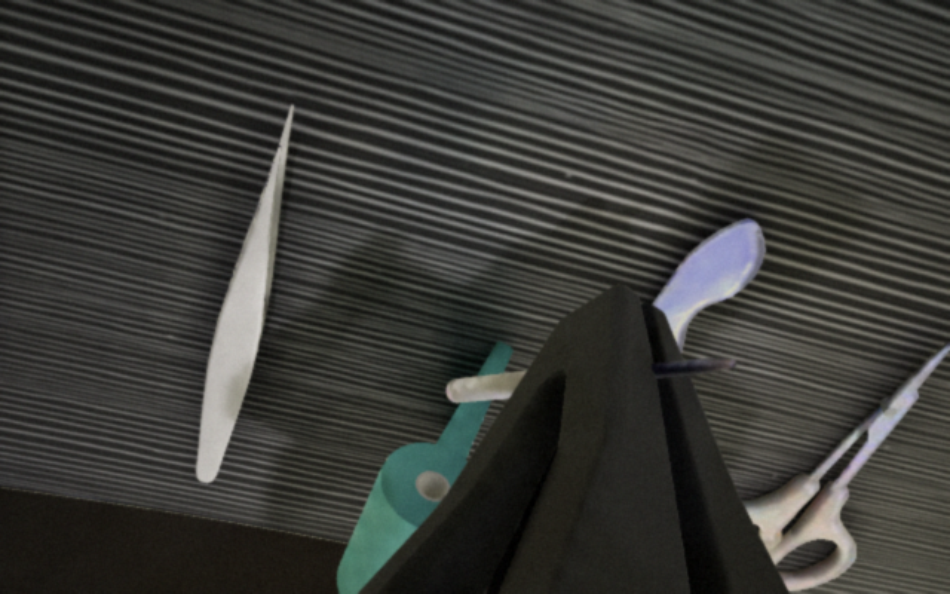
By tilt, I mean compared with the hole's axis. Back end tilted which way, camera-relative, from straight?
Toward the camera.

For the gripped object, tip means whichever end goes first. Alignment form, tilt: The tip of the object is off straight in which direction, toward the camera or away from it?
The tip is off straight by 30° away from the camera.

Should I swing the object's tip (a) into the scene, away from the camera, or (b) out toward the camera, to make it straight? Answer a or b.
b

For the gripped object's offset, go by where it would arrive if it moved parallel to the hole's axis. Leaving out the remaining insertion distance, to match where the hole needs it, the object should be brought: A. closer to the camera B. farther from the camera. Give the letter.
A

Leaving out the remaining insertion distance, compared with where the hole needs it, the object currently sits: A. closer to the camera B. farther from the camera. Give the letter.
B

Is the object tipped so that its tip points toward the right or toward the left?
Its tip points toward the left.

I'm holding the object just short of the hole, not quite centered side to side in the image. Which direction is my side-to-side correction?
Rightward.

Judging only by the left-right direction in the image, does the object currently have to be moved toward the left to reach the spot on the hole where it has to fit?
No
